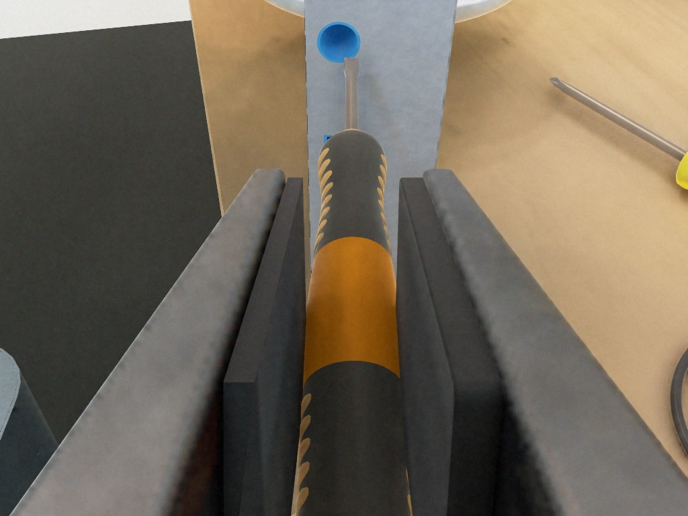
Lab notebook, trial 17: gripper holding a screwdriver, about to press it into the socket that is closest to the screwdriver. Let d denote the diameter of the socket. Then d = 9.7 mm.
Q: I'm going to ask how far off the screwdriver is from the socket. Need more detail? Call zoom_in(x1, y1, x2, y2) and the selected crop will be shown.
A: zoom_in(280, 0, 430, 150)
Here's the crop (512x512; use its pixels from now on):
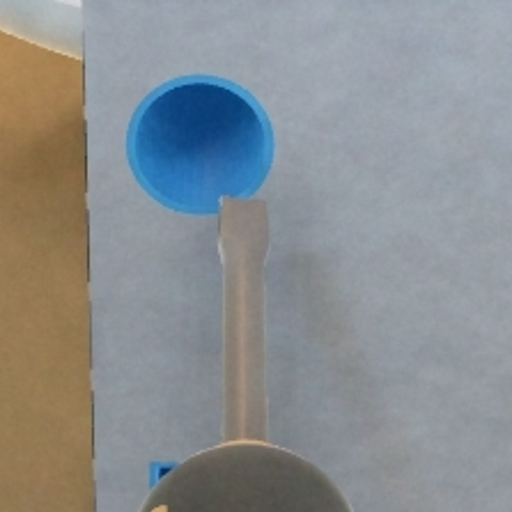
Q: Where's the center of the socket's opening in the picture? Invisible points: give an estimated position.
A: (200, 146)
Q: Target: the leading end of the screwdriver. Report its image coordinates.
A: (243, 202)
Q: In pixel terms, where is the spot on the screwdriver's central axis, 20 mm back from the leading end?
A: (245, 347)
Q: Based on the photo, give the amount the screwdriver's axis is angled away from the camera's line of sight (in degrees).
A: 26°
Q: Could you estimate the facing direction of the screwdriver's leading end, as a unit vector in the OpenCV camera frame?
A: [0.00, -0.67, 0.74]
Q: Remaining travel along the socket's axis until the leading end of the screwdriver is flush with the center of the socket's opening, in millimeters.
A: 14 mm
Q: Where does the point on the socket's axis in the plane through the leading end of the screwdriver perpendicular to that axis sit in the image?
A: (196, 238)
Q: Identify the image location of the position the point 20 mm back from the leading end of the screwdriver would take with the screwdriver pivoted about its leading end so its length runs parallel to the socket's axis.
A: (242, 351)
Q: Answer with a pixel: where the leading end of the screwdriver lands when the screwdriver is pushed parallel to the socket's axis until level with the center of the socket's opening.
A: (244, 111)
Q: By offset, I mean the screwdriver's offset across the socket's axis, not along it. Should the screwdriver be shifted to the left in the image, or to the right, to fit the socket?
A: It should be shifted to the left.
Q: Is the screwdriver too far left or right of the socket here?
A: right
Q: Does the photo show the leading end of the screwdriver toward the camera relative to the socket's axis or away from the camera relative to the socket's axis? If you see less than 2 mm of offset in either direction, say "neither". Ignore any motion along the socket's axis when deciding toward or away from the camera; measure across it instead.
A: Toward
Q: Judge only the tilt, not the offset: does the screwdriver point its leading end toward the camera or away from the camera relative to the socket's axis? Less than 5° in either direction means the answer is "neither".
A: neither
